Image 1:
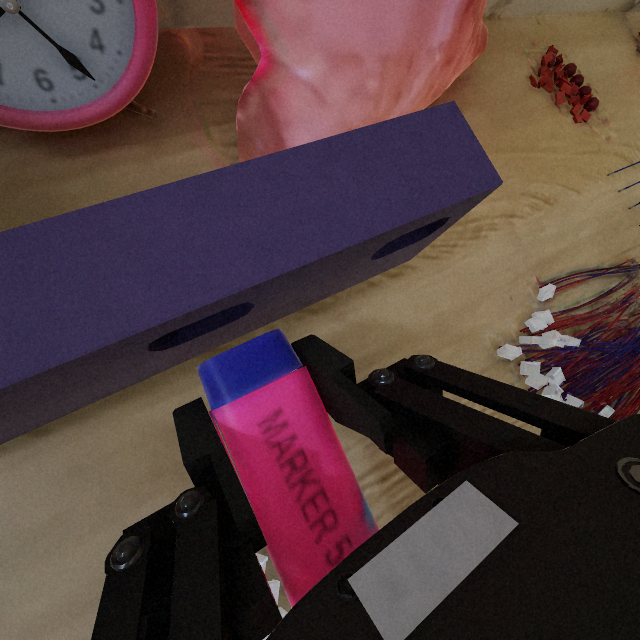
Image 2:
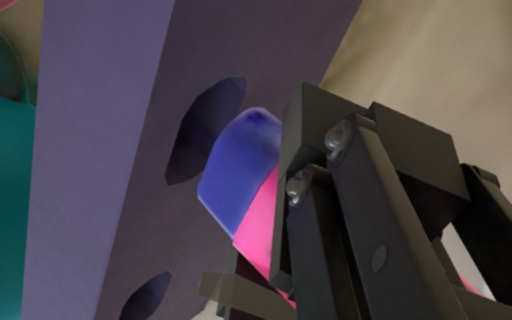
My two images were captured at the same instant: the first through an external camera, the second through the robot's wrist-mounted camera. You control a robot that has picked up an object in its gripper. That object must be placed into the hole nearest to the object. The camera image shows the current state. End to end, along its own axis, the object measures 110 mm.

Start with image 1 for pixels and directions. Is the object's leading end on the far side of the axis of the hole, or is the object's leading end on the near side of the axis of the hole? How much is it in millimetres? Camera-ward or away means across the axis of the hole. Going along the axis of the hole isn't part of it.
4.9 mm to the near side
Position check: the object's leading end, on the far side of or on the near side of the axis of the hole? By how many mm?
4.9 mm to the near side
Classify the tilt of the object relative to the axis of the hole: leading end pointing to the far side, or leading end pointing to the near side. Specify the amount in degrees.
0°
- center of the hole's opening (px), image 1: (203,327)
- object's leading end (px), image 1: (240,347)
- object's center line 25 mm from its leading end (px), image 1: (283,438)
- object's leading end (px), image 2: (229,154)
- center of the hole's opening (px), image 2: (205,133)
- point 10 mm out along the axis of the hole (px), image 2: (238,166)
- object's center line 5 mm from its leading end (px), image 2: (247,172)
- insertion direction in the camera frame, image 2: [-0.68, -0.66, 0.33]
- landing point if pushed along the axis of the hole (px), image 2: (194,120)
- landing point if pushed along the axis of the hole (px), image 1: (224,313)
